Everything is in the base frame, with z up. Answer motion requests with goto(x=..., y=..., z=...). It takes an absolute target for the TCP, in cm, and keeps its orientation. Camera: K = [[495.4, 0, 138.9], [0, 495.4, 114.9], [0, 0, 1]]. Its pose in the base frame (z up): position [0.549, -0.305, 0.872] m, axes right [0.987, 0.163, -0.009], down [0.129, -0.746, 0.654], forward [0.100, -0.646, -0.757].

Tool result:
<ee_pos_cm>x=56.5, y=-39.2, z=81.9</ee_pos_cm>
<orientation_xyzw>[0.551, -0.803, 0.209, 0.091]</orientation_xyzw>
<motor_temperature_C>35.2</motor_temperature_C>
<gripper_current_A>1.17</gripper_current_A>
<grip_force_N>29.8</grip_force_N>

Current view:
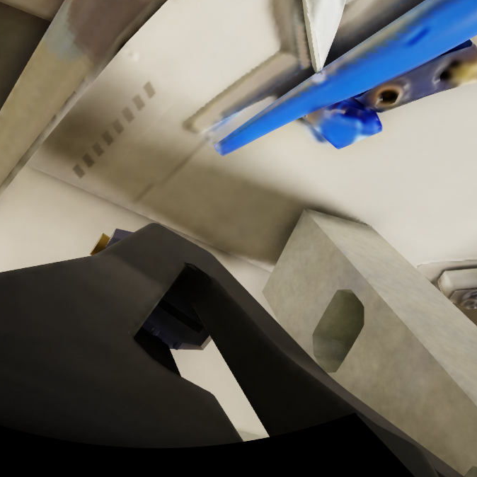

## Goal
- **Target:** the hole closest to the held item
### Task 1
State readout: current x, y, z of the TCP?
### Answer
x=56.5, y=-39.2, z=81.9
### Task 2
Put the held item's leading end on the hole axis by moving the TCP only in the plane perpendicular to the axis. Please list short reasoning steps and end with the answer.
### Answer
Now at x=56.5, y=-39.2, z=81.9
Move by x=-0.1, y=-0.7, z=-0.9
x: 56.5 - 0.1 = 56.4
y: -39.2 - 0.7 = -39.9
z: 81.9 - 0.9 = 81.0
=> goto(x=56.4, y=-39.9, z=81.0)
